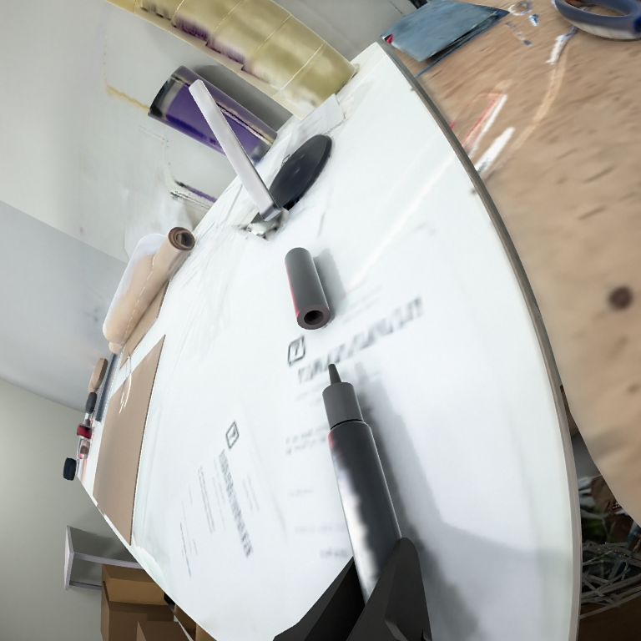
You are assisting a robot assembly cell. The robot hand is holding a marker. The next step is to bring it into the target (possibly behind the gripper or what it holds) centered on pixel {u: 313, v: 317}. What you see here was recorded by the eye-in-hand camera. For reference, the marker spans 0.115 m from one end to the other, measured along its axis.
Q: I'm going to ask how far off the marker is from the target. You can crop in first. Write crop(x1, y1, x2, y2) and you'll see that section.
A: crop(230, 240, 450, 460)
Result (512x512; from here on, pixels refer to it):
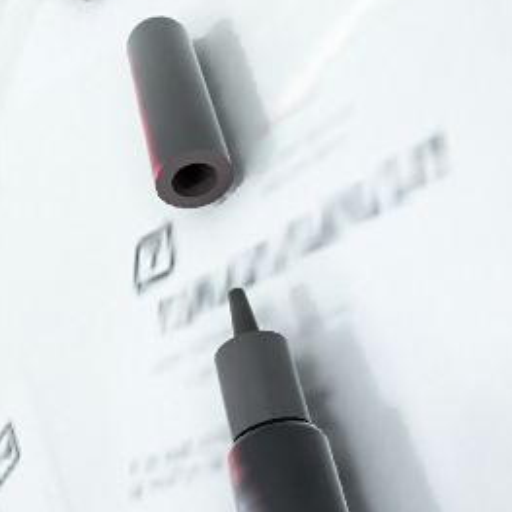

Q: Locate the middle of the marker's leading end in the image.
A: (236, 291)

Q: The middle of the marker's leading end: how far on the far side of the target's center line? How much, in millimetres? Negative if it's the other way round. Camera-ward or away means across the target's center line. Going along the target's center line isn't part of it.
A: -2.0

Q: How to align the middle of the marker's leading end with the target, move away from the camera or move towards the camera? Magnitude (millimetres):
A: Away, 2.0 mm

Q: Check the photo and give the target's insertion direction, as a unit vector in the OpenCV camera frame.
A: [-0.20, -0.70, 0.69]

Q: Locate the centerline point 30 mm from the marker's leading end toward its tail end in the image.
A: (277, 454)

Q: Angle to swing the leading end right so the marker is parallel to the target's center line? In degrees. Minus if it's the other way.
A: -1

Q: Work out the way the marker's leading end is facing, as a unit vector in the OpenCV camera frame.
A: [-0.17, -0.67, 0.72]

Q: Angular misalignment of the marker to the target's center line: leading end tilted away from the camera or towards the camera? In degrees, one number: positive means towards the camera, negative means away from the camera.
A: -3

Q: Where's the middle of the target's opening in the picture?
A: (194, 180)

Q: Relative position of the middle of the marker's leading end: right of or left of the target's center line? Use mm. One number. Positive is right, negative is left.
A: 1.7

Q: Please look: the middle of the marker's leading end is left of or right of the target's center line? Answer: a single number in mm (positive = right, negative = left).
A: 1.7

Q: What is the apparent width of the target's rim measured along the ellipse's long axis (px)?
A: 48 px

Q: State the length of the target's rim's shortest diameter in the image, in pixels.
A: 33 px

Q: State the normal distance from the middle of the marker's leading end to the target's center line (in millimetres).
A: 2.6 mm
